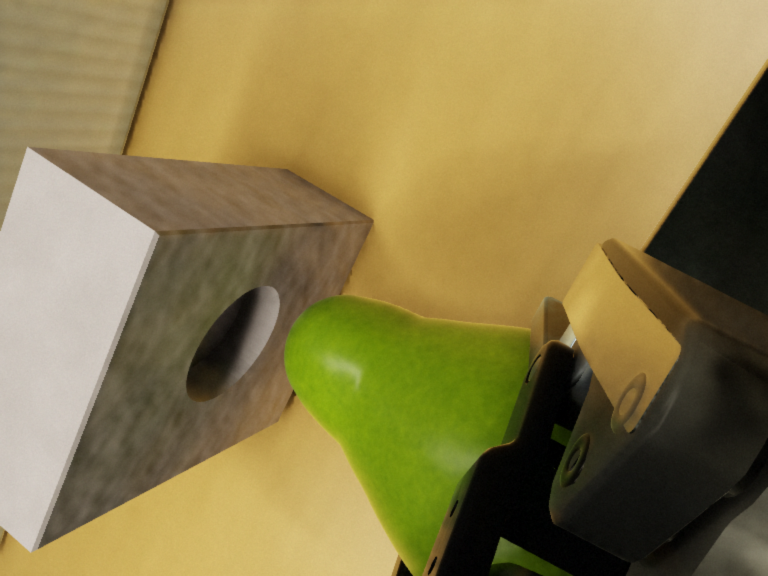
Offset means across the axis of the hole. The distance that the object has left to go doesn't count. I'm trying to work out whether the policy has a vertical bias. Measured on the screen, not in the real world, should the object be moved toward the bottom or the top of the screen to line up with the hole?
Bottom

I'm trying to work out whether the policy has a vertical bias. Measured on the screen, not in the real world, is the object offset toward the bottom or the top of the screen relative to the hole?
Top

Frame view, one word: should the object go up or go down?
down
